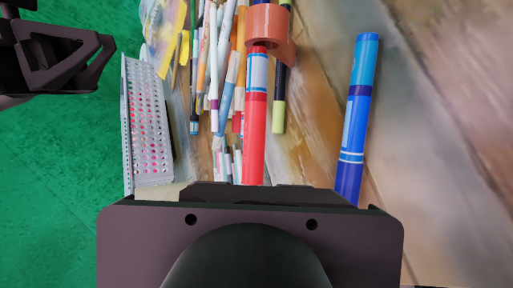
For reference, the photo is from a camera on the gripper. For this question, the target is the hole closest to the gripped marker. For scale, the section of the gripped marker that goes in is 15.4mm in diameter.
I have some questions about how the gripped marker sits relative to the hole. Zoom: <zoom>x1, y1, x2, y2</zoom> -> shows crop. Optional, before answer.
<zoom>190, 10, 310, 130</zoom>
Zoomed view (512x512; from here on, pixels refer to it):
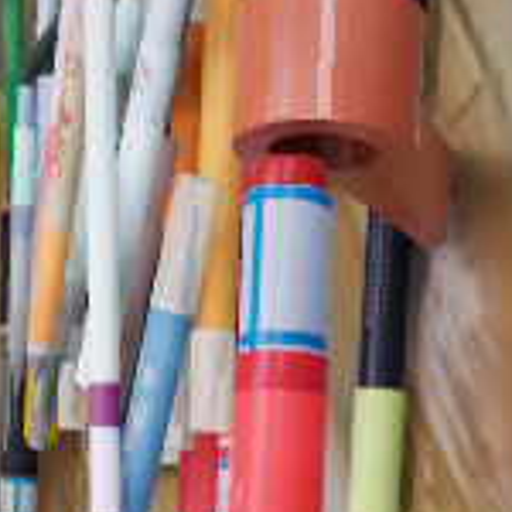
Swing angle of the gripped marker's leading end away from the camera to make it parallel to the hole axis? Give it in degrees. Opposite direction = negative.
-3.6
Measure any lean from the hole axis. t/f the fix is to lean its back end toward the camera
false
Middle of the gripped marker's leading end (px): (290, 166)
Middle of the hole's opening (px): (323, 153)
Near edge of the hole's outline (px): (325, 133)
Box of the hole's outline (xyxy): [267, 133, 379, 171]
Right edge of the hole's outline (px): (379, 156)
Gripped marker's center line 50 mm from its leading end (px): (278, 455)
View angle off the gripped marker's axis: 69.4 deg
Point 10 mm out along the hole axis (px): (320, 211)
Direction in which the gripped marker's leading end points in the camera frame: [0.04, -1.00, -0.04]
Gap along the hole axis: 4 mm
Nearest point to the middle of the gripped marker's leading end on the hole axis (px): (321, 178)
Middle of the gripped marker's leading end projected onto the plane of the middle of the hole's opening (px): (292, 140)
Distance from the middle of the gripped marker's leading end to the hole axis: 8 mm
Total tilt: 3.6 deg
